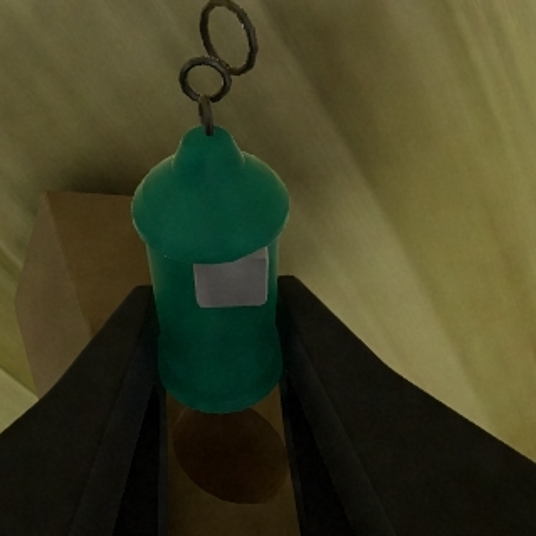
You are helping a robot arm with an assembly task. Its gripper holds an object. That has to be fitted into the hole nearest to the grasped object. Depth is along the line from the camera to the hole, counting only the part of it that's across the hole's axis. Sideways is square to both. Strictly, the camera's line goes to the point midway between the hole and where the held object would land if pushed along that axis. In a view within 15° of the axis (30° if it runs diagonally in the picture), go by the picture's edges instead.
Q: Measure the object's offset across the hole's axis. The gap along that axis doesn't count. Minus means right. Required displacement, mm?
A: -10 mm
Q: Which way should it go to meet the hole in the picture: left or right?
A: Right
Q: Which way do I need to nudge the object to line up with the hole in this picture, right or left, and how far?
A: Right, 10 mm
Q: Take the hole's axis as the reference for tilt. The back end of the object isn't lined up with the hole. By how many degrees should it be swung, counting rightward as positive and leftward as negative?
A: +19°
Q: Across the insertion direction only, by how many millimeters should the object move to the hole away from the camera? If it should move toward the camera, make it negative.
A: +6 mm
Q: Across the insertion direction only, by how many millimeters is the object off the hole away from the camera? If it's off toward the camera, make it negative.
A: -6 mm
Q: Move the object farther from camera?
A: Yes
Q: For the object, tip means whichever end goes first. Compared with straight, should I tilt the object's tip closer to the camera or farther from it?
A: Closer to the camera.
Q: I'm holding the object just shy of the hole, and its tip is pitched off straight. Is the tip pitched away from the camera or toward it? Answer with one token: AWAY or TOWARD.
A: AWAY
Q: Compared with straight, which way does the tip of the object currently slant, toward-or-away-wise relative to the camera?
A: Away from the camera
